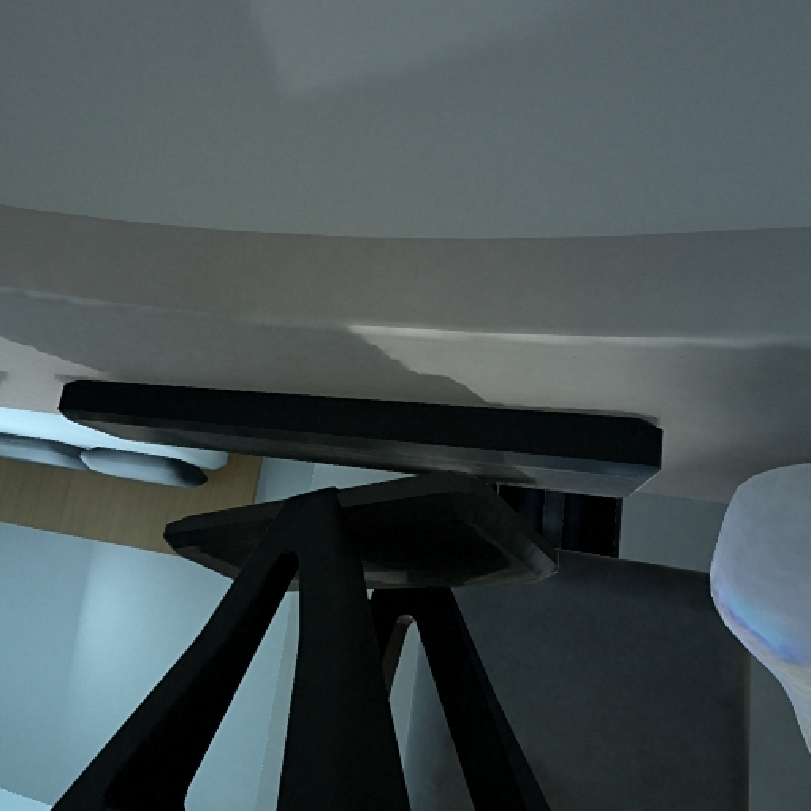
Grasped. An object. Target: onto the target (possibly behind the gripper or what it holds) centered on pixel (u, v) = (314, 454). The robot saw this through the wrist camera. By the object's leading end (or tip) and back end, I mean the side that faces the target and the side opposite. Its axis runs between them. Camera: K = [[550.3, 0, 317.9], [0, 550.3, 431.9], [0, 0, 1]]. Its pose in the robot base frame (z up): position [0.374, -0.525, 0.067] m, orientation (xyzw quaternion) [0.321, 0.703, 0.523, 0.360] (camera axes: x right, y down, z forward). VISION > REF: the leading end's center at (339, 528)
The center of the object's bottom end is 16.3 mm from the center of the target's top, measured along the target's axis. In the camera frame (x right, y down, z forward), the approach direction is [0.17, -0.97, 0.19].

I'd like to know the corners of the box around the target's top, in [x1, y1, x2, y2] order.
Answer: [53, 416, 659, 500]
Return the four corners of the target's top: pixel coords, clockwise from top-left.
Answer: (53, 416), (659, 478), (630, 500), (125, 441)
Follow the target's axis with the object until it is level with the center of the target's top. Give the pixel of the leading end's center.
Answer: (350, 463)
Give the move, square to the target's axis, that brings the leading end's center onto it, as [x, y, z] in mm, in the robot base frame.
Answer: [0.9, -10.2, 0.0]
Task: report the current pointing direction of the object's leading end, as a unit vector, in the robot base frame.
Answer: [0.25, 0.20, -0.95]
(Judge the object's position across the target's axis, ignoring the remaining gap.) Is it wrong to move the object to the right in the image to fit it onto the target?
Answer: Yes
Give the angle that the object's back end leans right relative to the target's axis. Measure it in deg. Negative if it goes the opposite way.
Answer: -1
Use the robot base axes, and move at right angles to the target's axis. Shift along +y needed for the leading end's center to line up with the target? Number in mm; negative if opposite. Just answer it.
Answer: -10.2
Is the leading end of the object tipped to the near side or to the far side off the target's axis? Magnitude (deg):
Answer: Far side, 19°
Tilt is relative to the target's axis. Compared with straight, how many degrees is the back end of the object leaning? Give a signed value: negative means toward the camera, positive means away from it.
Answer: -19°
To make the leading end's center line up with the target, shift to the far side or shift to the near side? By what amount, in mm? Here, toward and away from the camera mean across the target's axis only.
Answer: Can't tell exactly from this view: somewhere between 7.0 mm to the near side and 3.0 mm to the far side. I'd look again from closer, or from another side.
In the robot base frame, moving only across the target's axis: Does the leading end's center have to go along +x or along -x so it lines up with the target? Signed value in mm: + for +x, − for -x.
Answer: 0.9
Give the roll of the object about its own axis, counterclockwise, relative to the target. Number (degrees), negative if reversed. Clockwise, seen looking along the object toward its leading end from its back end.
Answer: 23
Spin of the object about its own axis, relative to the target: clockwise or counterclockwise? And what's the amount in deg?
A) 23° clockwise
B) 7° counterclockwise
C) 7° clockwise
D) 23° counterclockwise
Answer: D
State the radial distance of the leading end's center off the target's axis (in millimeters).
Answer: 10.2 mm
